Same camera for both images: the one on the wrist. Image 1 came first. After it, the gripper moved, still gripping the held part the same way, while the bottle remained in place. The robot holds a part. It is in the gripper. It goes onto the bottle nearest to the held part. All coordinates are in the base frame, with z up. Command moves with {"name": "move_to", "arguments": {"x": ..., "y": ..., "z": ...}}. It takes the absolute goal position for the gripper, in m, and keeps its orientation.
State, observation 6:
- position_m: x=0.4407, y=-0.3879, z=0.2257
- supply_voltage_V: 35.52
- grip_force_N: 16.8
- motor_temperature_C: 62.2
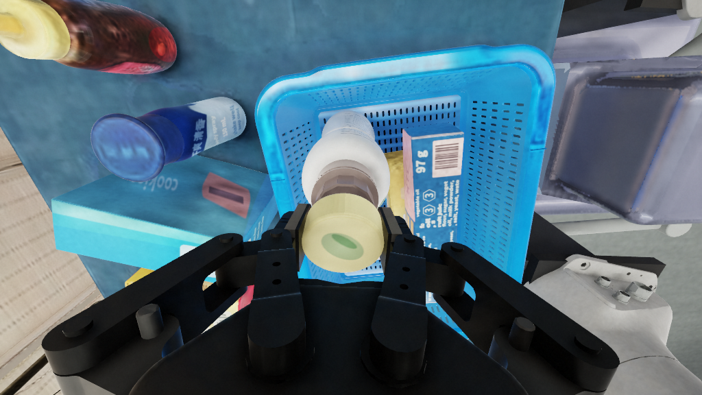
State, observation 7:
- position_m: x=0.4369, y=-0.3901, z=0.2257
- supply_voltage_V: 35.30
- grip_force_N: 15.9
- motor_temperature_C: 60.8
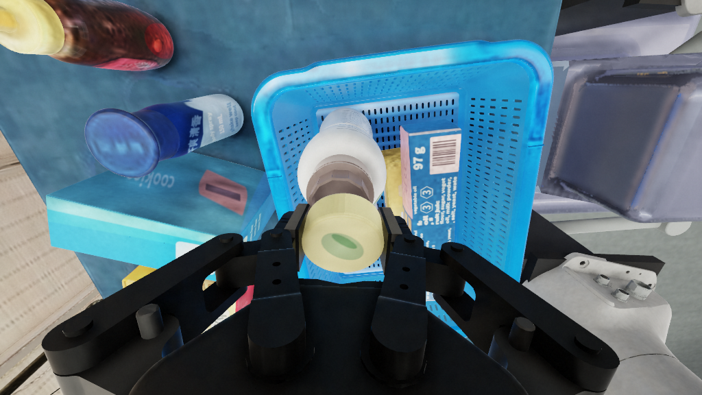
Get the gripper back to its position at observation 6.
{"name": "move_to", "arguments": {"x": 0.4407, "y": -0.3879, "z": 0.2257}}
